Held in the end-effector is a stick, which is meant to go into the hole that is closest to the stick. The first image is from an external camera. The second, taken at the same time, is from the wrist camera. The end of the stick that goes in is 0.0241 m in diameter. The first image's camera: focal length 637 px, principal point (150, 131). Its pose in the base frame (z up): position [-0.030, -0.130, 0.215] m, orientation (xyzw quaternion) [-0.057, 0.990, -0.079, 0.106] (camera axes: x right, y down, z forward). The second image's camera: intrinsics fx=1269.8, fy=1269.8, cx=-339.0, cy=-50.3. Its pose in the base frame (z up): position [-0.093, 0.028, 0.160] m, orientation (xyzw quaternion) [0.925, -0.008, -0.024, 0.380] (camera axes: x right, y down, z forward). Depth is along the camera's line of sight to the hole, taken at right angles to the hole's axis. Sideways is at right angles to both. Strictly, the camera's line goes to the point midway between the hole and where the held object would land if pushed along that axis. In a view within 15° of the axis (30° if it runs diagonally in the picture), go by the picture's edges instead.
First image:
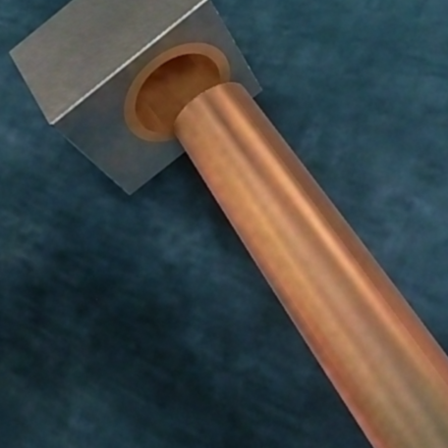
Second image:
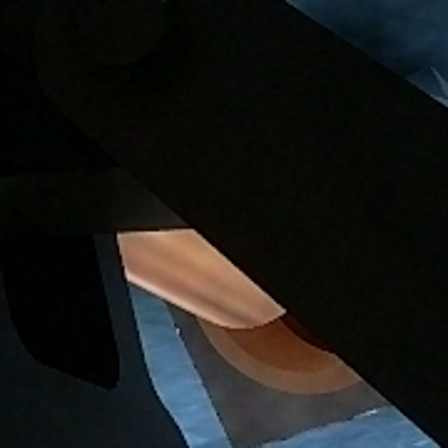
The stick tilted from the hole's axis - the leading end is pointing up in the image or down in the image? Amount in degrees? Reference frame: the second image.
down, 16°
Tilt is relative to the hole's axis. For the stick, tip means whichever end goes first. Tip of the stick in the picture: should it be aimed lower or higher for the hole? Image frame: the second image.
higher
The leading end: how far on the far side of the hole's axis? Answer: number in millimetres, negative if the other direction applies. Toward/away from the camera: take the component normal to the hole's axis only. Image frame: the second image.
5
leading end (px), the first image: (208, 109)
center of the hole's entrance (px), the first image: (178, 94)
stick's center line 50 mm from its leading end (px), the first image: (312, 259)
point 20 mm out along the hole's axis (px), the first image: (215, 138)
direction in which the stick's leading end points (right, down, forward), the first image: [-0.48, -0.76, 0.43]
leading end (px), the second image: (237, 259)
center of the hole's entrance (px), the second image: (289, 289)
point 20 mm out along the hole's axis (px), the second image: (250, 296)
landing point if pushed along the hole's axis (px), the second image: (247, 258)
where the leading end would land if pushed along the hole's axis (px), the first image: (199, 99)
